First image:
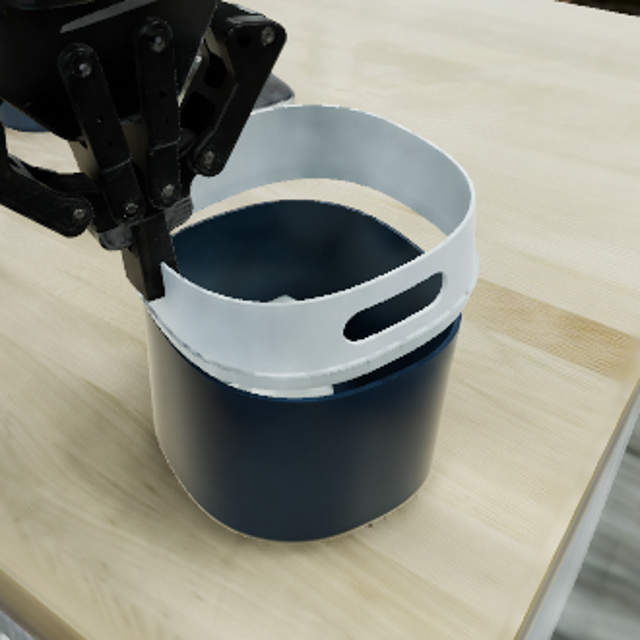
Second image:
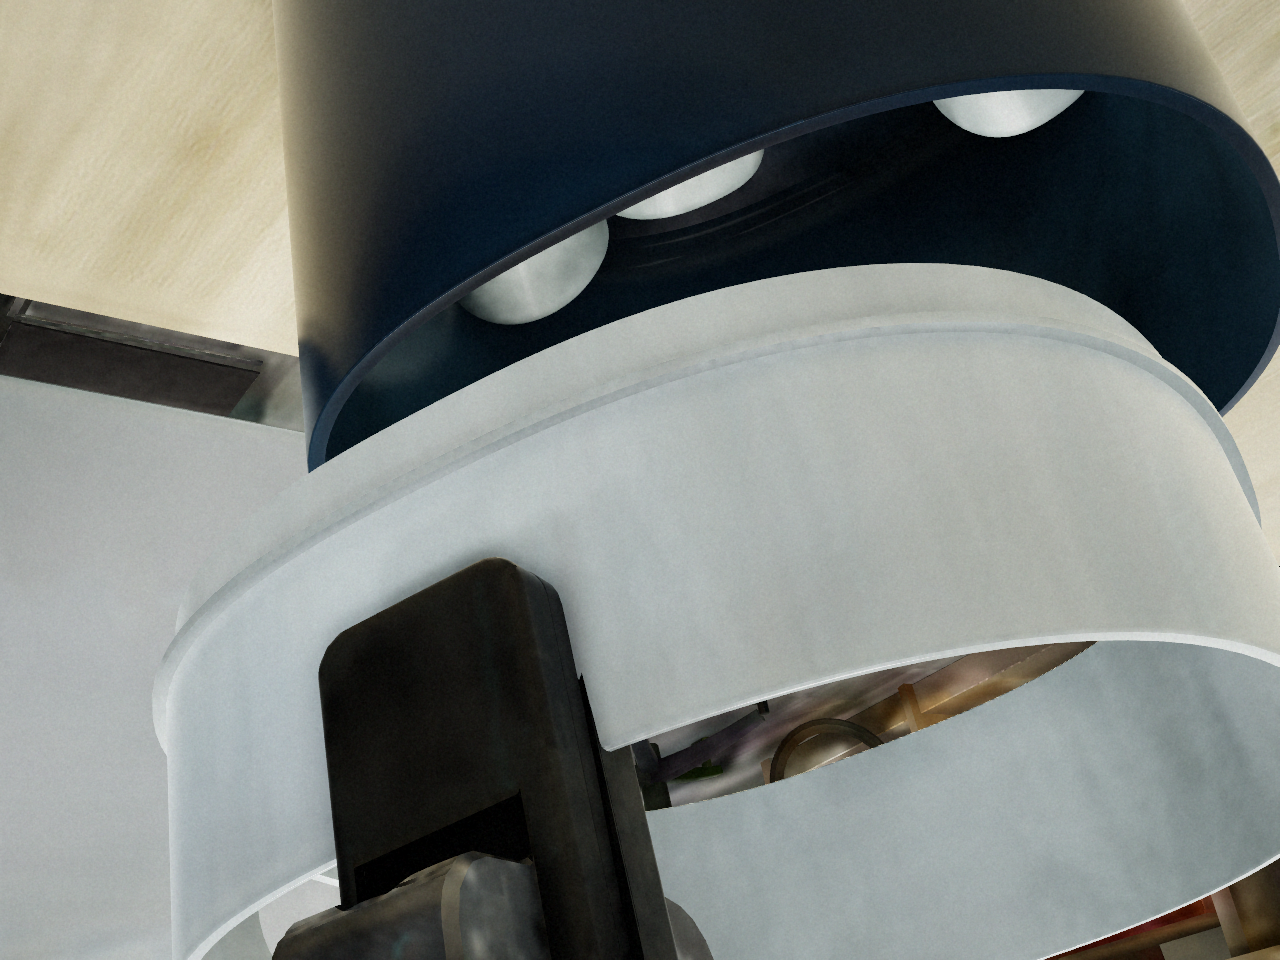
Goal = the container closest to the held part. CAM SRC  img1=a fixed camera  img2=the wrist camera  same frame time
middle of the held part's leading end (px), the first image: (297, 268)
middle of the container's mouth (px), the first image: (296, 285)
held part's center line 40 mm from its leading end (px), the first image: (291, 190)
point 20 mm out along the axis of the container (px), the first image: (297, 250)
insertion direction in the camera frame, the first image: [0.04, 0.85, 0.53]
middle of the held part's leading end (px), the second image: (719, 620)
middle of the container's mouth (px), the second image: (815, 437)
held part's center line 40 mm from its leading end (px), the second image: (791, 914)
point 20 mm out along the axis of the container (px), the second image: (852, 560)
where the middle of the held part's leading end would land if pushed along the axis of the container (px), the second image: (678, 454)
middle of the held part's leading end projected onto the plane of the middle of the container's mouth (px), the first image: (295, 315)
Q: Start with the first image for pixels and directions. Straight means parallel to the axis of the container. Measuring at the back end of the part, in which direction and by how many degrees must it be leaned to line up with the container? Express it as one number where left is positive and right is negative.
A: -6°
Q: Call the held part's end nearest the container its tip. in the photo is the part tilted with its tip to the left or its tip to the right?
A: right
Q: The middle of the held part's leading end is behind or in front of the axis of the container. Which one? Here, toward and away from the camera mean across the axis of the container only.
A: in front
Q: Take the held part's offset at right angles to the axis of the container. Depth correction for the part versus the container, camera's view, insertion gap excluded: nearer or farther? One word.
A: farther
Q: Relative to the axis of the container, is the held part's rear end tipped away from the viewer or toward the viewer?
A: toward
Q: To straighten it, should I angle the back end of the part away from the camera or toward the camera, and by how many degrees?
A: Away from the camera, 2 degrees
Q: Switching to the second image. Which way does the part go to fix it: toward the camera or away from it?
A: Away from the camera, 6 mm.
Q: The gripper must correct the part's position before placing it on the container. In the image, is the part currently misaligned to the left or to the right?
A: To the left
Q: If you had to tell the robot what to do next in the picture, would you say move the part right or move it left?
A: I'd say move it right.
